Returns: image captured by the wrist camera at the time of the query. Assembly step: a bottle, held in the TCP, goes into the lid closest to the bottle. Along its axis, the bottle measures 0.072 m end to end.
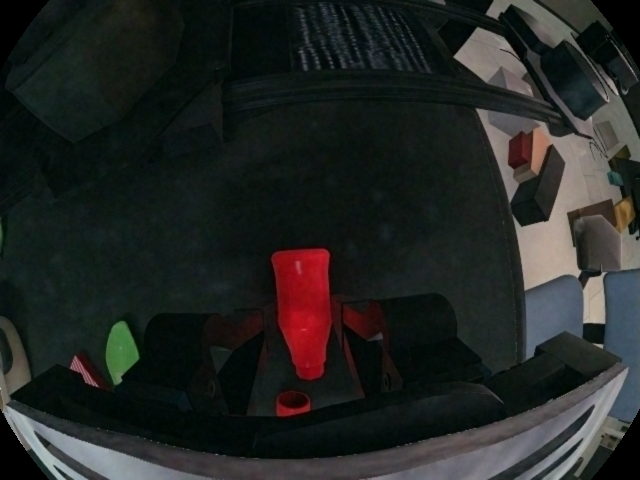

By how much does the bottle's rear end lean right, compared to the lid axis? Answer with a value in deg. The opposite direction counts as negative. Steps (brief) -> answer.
Leading end at (310, 372)
50 mm back along its center line: (303, 290)
If it were straight, that would be at (316, 290)
The difference has a component of 13.2 px left
At about 1.88 px/mm, that's 13.2 / 1.88 = 7.0 mm
Its rear end leans asin(7.0 / 50) = 8° that way, so its leading end points right
Answer: -8

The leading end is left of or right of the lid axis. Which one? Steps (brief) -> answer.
Leading end at (310, 372), lid at (293, 399)
Gap along the axis ≈ 20.6 mm
Pushed straight in, it lands at (308, 400)
Its miss has a component of 14.8 px right
Scale that way ≈ 1.65 px/mm
Offset = 14.8 / 1.65 = 9.0 mm
Answer: right
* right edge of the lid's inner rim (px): (307, 400)
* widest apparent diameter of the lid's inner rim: 28 px
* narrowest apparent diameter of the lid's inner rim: 16 px
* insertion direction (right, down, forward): [-0.07, 1.00, -0.02]
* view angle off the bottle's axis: 59°
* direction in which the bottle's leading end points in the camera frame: [0.07, 1.00, 0.01]
